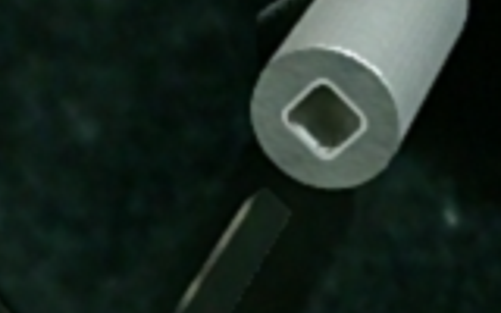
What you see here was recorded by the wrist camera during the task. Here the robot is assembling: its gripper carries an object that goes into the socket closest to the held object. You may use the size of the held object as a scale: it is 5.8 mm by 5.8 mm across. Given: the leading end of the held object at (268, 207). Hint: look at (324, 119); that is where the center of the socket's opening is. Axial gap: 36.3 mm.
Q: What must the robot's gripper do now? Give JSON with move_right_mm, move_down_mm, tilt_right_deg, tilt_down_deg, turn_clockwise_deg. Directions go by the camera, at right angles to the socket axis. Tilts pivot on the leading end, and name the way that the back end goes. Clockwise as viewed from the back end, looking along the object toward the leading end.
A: {"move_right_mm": -1.7, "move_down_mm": 3.3, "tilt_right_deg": -1, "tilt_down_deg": 1, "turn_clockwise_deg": -1}

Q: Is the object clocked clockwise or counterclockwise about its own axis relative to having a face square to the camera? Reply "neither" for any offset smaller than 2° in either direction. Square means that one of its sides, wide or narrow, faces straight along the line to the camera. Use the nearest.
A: Clockwise

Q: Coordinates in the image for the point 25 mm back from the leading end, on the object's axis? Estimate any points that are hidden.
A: (215, 292)

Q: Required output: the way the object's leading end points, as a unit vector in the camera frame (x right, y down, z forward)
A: [0.30, -0.54, 0.79]

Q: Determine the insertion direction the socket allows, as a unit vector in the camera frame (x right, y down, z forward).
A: [0.31, -0.55, 0.78]

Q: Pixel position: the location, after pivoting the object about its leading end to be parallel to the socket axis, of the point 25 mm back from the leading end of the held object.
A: (213, 294)

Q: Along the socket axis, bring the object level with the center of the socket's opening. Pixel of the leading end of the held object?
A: (335, 102)

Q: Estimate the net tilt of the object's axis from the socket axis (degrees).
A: 1°
